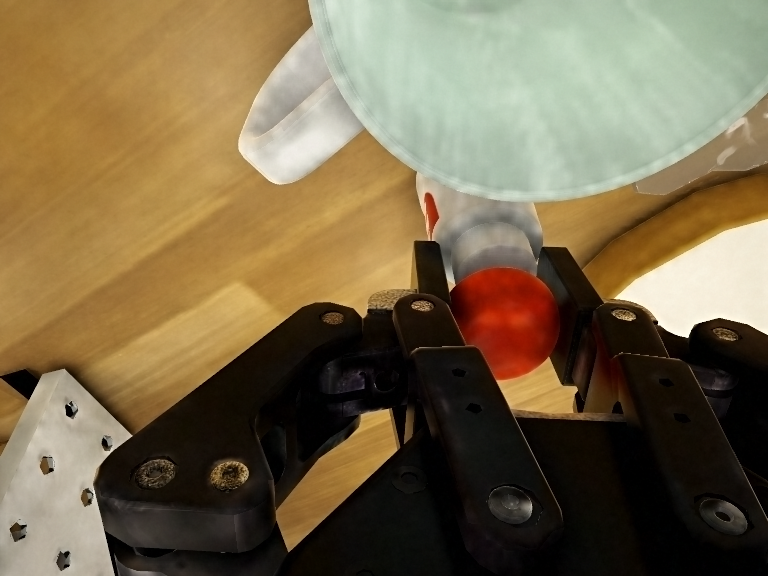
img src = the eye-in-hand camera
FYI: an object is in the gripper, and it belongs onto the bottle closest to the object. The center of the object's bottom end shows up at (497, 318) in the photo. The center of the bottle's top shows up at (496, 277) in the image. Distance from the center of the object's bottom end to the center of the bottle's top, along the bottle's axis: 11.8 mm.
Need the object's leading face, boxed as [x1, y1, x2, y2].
[438, 266, 556, 367]

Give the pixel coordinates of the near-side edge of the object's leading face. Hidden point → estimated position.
(482, 268)

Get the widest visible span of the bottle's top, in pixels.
85 px

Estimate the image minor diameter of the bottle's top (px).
61 px

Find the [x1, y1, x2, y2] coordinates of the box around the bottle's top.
[455, 245, 538, 307]

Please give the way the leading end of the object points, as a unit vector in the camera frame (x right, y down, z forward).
[0.01, -0.45, 0.89]

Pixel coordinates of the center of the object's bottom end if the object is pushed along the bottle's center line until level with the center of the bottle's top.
(489, 287)

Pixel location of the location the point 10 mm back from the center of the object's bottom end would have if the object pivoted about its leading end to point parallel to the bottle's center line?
(504, 348)

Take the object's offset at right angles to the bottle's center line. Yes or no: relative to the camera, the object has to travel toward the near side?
Yes

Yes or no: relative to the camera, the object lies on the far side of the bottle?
Yes

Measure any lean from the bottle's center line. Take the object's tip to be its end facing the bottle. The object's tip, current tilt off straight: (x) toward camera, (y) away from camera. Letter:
y

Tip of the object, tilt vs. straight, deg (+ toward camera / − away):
-15°
